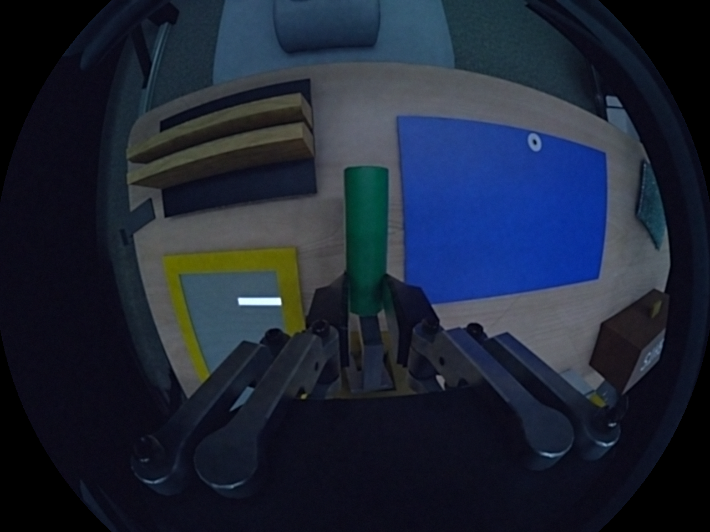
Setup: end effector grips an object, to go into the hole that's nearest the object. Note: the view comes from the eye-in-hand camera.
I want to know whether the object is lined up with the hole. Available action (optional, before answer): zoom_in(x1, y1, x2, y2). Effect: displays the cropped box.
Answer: zoom_in(270, 140, 640, 510)
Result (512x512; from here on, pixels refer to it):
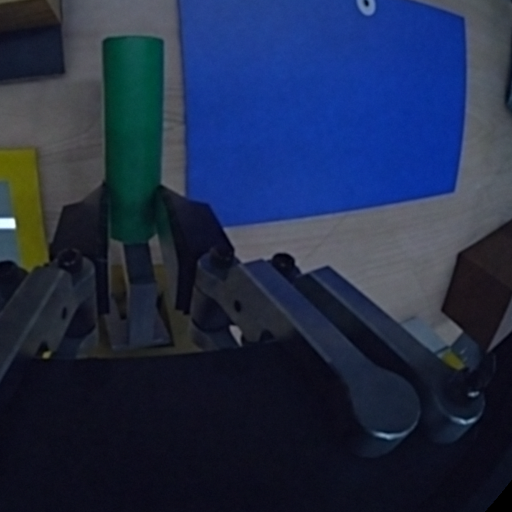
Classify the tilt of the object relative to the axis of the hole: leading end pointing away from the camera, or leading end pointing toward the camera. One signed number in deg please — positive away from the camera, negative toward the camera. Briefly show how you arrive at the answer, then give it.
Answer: If it were straight, the object would be seen about 50° from end-on
It's seen about 48° from end-on
Its tail end leans 50 - 48 = 2° toward the camera, so its leading end points away from the camera
Answer: 2
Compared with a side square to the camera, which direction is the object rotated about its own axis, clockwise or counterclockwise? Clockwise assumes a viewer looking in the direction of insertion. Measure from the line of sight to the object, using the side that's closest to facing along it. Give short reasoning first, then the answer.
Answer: Across its leading end, its midline runs from (103,319) to (156,312)
Square to the camera, that would run from (103,315) to (157,316)
So it's rolled about 13° counterclockwise
Answer: counterclockwise
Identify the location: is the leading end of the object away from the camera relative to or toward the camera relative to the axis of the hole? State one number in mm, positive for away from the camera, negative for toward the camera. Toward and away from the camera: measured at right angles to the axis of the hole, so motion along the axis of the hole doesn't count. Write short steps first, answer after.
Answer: Leading end at (130,316), hole at (141,316)
Gap along the axis ≈ 2.2 mm
Pushed straight in, it lands at (130,319)
Its miss has a component of 3.5 px toward the camera
Scale that way ≈ 1.37 px/mm
Offset = 3.5 / 1.37 = 2.6 mm
Answer: -2.6
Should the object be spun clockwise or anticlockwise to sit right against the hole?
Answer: clockwise
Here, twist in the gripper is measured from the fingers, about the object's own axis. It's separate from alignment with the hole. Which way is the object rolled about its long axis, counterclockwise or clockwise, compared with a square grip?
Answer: counterclockwise
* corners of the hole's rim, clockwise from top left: (114,291), (162,290), (175,346), (114,348)
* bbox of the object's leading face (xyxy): [97, 286, 169, 352]
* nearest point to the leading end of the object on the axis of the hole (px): (141,313)
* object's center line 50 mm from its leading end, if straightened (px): (132,214)
